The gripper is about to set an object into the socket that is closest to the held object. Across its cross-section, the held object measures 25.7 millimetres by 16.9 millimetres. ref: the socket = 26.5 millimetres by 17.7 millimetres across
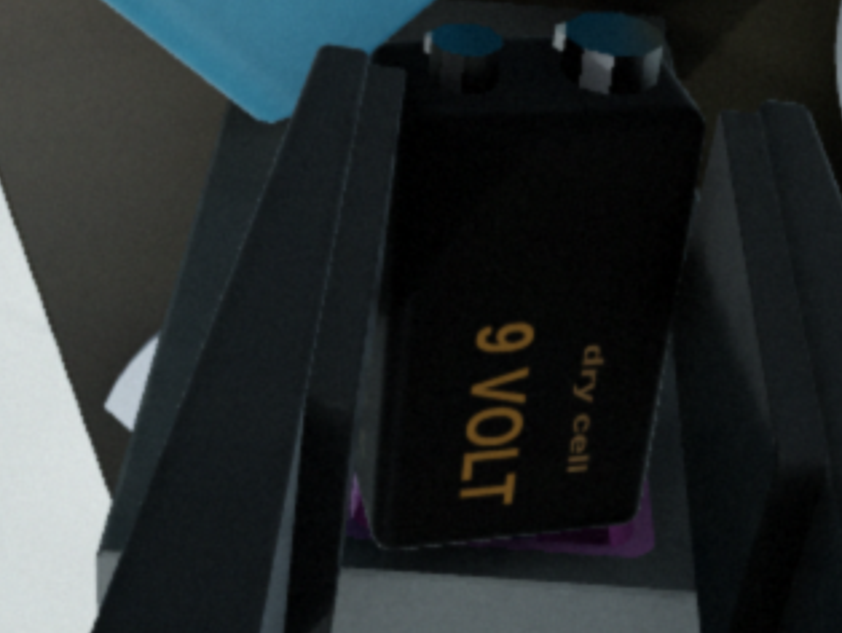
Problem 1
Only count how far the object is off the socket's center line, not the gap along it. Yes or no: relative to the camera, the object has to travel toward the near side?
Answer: No
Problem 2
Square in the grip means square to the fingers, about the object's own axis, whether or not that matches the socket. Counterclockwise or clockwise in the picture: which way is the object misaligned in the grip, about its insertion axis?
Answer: counterclockwise
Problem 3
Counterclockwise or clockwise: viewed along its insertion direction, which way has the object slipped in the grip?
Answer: It has slipped counterclockwise in the grip.
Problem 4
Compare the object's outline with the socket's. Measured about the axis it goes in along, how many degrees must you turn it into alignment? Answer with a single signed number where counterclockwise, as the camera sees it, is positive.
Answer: -15 degrees
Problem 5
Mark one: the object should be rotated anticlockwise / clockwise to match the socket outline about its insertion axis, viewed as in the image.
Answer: clockwise
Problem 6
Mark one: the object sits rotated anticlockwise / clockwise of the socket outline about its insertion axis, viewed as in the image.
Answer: anticlockwise
